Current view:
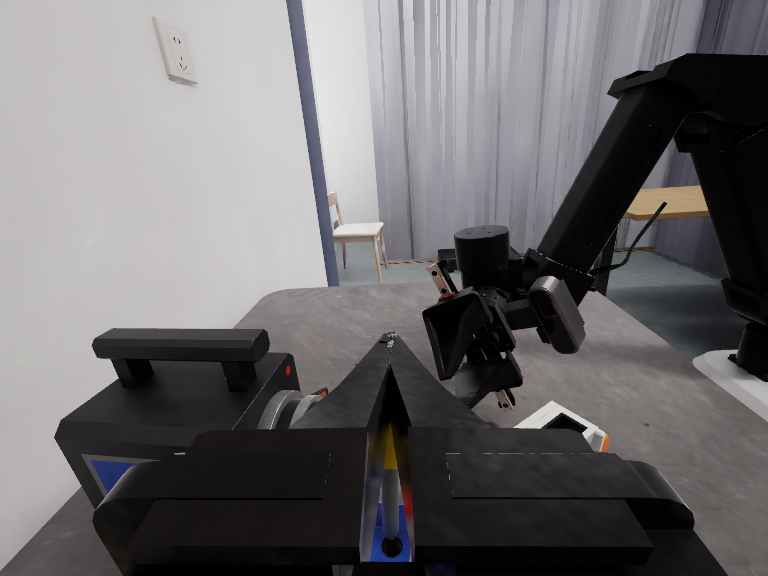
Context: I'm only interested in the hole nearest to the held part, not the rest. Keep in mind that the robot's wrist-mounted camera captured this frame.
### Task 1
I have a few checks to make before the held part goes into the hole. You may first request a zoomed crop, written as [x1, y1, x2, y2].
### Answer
[340, 476, 440, 576]
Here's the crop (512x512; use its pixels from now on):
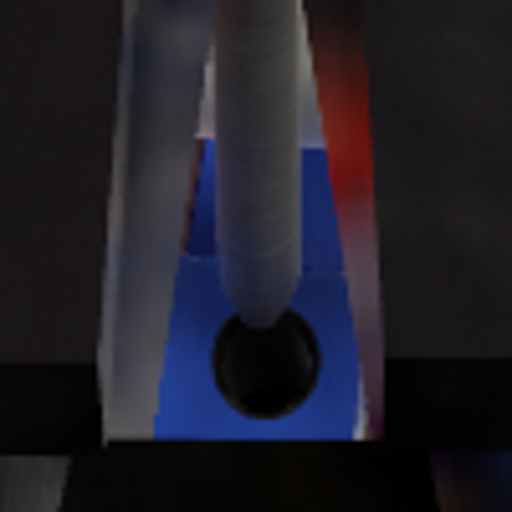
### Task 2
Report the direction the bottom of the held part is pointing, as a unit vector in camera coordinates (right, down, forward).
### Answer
[0.02, 0.91, 0.41]
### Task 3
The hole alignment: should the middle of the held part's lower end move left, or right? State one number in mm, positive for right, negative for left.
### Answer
0
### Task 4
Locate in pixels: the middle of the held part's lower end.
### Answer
(259, 304)
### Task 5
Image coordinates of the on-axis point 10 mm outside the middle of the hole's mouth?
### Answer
(258, 282)
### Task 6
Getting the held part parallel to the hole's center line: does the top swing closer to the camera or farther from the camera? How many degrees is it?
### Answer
2° farther
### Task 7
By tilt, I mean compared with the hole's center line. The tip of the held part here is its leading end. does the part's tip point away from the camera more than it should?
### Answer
yes
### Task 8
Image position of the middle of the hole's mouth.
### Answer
(266, 359)
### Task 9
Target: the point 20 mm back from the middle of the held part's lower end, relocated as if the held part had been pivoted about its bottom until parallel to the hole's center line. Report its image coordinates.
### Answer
(243, 146)
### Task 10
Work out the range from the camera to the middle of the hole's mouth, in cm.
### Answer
18.6 cm
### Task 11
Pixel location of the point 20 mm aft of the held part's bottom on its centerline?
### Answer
(257, 154)
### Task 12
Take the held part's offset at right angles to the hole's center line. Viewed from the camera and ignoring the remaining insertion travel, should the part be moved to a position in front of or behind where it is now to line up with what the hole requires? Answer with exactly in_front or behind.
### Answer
in_front
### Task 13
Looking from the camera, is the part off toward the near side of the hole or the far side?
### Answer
Far side
